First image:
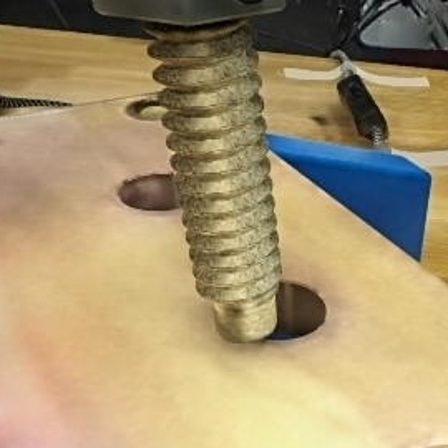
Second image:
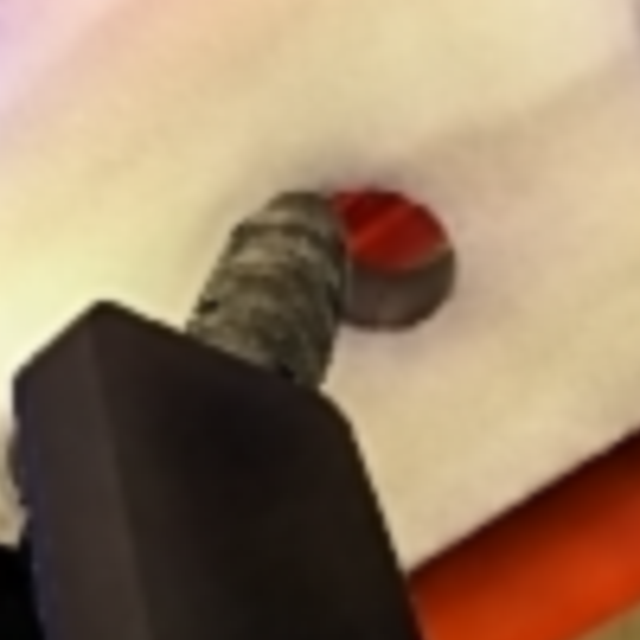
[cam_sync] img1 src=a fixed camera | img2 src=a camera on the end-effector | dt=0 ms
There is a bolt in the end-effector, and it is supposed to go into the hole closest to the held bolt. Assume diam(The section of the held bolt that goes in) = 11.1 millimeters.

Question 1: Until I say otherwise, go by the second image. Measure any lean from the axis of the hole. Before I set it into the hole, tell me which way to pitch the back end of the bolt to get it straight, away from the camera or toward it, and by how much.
Away from the camera by 5°
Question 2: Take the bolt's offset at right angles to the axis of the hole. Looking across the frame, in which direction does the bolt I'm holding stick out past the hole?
To the left.
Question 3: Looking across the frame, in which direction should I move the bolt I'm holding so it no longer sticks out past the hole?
To the right.
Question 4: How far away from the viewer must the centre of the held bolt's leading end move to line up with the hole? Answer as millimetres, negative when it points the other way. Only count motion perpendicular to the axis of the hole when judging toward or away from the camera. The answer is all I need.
1
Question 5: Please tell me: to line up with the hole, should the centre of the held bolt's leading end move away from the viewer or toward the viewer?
Away
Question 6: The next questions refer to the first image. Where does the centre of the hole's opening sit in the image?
[278, 308]
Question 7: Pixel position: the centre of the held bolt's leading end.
[247, 327]
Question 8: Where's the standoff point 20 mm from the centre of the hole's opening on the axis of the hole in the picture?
[275, 184]
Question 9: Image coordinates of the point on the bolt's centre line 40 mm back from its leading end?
[197, 17]
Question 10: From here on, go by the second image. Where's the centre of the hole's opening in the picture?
[375, 263]
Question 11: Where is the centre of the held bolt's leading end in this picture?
[303, 230]
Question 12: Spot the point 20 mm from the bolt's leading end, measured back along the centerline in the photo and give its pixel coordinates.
[258, 343]
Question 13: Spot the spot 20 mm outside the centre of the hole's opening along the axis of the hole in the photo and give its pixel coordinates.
[336, 398]
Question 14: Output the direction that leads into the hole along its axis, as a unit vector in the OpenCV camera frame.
[0.22, -0.31, 0.92]
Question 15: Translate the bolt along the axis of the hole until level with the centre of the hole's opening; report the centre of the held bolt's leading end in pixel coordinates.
[304, 225]
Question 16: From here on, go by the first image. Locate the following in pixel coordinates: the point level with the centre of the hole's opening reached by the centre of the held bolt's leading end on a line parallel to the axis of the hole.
[247, 332]
